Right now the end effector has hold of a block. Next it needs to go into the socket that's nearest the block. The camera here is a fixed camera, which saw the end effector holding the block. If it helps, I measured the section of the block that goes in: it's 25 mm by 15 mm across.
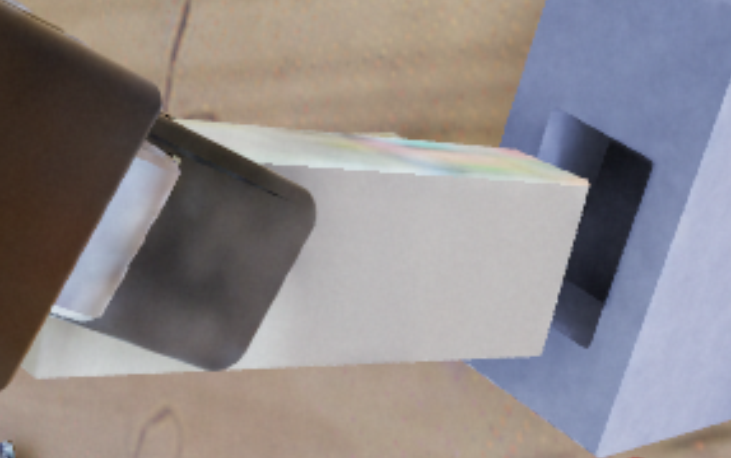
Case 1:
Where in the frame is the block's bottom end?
(528, 251)

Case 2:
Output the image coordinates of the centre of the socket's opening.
(571, 227)

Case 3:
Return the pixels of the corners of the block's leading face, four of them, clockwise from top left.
(515, 148), (592, 181), (542, 357), (468, 317)

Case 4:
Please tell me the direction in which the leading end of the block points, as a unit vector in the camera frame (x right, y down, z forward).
[0.66, 0.07, 0.75]

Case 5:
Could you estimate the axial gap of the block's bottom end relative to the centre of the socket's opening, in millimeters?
6.7

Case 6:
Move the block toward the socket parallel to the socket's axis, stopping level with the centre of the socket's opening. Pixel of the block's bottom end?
(560, 247)

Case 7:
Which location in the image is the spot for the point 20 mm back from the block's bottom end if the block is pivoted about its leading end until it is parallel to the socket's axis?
(426, 264)

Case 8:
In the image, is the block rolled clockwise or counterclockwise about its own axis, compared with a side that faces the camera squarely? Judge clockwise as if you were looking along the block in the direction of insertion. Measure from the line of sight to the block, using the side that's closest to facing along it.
Clockwise

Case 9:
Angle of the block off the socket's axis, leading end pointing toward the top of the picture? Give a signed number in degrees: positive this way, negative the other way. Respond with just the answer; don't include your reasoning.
-6

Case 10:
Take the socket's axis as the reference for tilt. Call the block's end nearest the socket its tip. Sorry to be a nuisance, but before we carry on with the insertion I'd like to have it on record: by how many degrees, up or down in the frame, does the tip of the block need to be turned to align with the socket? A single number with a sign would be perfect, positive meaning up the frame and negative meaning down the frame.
+6°

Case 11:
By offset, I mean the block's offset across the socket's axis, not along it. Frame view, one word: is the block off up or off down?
down

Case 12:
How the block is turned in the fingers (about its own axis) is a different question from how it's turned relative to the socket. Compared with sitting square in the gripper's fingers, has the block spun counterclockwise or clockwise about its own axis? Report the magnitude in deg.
1° counterclockwise

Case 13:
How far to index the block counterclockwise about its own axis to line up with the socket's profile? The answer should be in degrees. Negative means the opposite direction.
-7

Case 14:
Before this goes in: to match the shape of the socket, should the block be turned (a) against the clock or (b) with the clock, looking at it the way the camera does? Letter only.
b

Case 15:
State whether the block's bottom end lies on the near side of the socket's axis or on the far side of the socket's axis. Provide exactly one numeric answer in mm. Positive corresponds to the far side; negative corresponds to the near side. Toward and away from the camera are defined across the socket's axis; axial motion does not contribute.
2.4

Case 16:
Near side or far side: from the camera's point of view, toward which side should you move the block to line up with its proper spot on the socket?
Near side
